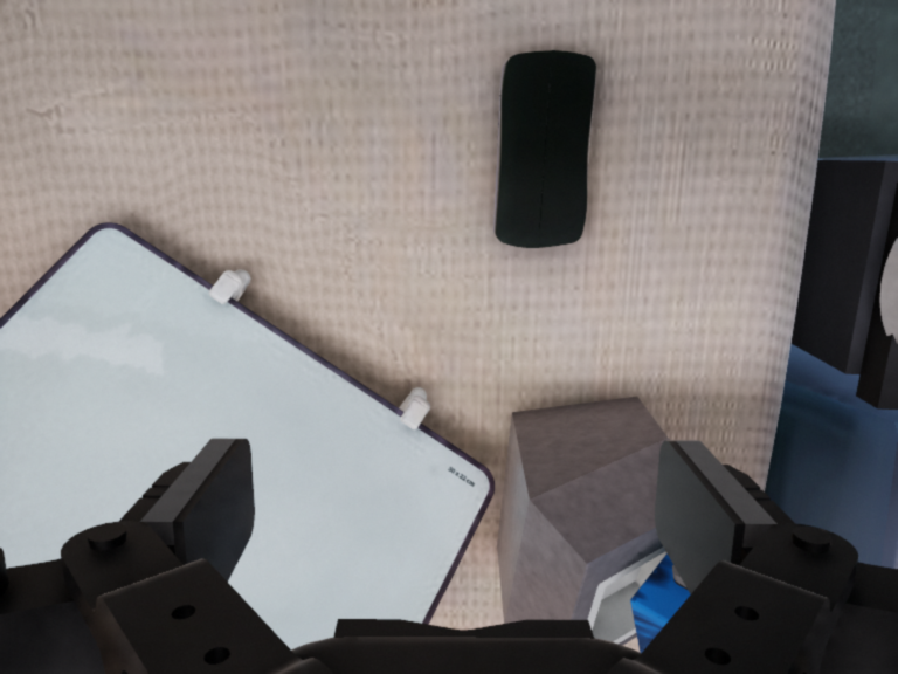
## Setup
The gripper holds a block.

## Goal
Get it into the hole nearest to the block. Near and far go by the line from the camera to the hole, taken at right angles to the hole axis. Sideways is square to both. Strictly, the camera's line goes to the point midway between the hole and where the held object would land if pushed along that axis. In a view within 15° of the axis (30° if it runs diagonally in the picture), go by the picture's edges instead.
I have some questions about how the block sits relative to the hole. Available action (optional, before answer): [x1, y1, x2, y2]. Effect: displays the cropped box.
[490, 364, 800, 674]
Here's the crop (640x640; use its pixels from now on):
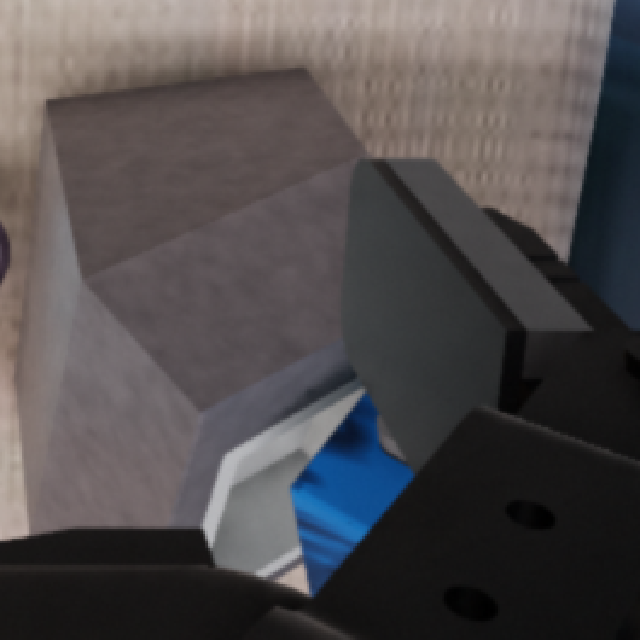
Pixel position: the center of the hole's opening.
(308, 482)
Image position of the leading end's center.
(377, 480)
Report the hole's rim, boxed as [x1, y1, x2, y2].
[189, 349, 428, 612]
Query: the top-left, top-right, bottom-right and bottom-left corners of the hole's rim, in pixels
(241, 453), (428, 349), (363, 506), (189, 612)
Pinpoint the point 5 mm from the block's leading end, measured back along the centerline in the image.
(395, 490)
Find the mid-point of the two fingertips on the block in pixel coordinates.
(411, 507)
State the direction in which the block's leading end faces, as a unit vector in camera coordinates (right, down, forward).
[-0.66, -0.21, 0.72]
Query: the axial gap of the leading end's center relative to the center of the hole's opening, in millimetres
17.6 mm
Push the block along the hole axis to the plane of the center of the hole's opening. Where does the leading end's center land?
(326, 428)
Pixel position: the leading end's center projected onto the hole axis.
(356, 534)
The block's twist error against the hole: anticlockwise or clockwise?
The twist error is anticlockwise.
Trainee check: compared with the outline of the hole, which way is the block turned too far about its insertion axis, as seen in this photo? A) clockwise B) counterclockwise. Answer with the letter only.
B
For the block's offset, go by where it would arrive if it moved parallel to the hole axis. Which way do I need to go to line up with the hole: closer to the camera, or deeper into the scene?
Deeper into the scene.
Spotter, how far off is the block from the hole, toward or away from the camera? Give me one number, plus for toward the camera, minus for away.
+19.0 mm
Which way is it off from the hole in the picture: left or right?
Right
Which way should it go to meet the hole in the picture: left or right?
Left
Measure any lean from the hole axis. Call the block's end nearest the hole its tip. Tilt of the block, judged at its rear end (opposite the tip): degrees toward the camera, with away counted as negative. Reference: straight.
7°
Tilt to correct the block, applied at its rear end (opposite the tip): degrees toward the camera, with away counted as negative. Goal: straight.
-7°
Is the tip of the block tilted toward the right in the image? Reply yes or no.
no
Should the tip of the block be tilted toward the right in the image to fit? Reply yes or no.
yes
